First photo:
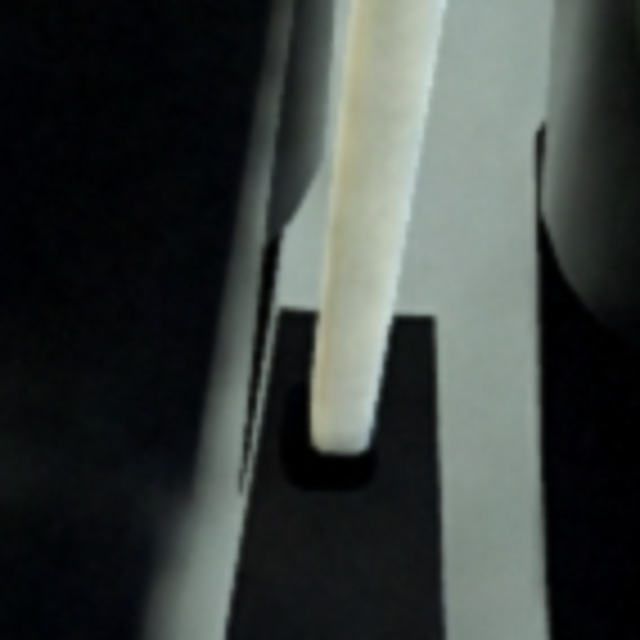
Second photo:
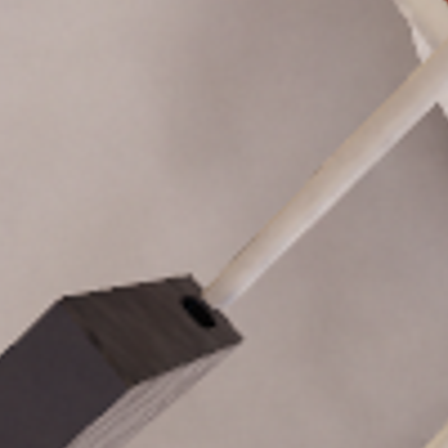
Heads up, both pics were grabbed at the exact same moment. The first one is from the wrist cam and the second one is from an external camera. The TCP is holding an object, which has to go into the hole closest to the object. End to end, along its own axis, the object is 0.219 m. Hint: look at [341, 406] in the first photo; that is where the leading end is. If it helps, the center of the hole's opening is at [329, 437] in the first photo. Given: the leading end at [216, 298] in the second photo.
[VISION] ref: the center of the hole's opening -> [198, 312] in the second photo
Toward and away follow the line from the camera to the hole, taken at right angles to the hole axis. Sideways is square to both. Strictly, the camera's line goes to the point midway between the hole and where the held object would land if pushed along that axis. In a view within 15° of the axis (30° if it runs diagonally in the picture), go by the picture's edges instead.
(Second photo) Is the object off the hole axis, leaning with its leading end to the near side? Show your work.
If it were straight, the object would be seen about 74° from end-on
It's seen about 60° from end-on
Its back end leans 74 - 60 = 14° to the near side, so its leading end points to the far side
Answer: no
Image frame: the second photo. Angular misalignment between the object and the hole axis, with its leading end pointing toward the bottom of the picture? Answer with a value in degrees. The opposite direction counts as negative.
+4
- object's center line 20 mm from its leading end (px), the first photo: [361, 242]
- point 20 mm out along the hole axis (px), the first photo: [364, 195]
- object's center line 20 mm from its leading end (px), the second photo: [315, 196]
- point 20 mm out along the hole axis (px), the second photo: [310, 213]
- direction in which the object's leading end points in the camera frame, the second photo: [-0.60, 0.55, 0.57]
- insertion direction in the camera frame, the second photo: [-0.72, 0.59, 0.36]
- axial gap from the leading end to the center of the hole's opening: 3.3 mm
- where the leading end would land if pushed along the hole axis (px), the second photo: [198, 314]
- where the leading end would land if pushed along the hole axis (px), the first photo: [336, 444]
